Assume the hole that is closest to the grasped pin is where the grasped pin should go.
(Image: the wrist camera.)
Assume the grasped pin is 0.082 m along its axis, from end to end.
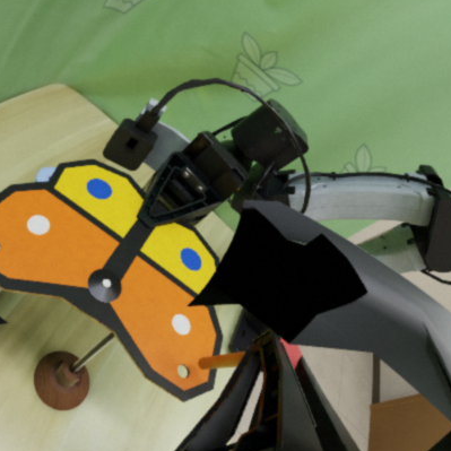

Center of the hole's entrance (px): (183, 371)
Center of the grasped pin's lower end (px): (202, 363)
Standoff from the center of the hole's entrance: 16.4 mm
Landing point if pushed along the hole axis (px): (188, 369)
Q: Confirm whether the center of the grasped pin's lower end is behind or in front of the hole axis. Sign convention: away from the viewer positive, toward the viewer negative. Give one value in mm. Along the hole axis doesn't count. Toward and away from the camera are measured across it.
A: 4.3
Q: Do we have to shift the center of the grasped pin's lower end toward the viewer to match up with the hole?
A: Yes
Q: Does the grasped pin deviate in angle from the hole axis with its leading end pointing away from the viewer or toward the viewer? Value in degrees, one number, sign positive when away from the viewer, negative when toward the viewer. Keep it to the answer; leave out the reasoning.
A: 13.5
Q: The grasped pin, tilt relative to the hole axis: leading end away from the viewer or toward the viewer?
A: Away
